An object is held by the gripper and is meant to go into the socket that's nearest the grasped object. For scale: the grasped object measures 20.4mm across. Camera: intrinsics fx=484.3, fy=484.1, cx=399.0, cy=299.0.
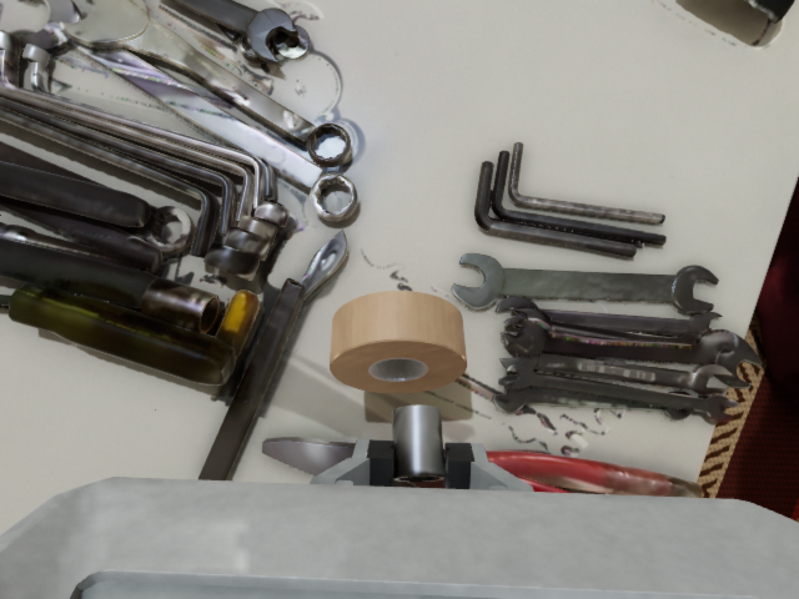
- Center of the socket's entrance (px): [398, 370]
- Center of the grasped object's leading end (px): [416, 410]
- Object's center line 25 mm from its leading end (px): [419, 475]
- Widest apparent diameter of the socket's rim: 55 px
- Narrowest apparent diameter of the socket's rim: 22 px
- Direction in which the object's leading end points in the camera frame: [-0.03, -0.90, 0.43]
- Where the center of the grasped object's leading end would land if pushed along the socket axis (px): [414, 371]
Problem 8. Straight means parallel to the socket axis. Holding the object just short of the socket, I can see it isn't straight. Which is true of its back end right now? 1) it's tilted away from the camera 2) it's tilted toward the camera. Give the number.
1
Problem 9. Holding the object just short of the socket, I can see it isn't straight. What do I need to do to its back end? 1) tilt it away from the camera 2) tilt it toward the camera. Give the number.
2
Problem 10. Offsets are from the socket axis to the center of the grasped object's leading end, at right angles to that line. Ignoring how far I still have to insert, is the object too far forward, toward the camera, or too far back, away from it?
It's too far back.
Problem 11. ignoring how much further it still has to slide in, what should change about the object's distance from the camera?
make it closer
